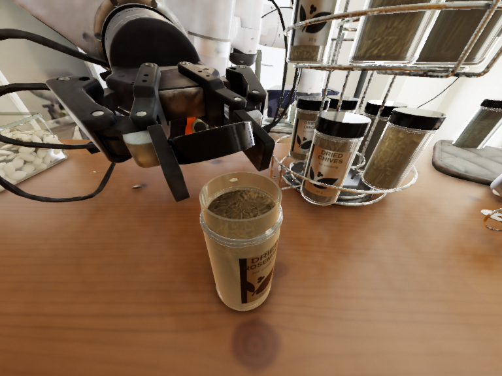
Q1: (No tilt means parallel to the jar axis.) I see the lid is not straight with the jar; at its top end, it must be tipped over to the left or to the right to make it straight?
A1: It must be tipped to the right.
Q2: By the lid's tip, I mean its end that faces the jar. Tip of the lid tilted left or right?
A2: Right
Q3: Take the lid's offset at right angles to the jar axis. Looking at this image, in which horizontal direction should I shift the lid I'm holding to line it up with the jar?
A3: To the right.
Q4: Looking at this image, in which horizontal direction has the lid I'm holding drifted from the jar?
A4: To the left.
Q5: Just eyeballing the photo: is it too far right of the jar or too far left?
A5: It's too far left.
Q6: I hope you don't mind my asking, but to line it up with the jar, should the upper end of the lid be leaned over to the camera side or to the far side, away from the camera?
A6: Camera side
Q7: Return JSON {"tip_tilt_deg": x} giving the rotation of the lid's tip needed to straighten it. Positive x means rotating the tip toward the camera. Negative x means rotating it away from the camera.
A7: {"tip_tilt_deg": -16}
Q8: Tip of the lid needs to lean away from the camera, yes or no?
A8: Yes
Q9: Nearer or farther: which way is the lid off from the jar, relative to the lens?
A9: Farther
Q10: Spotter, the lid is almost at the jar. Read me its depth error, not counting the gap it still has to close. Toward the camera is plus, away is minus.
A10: -23.5 mm
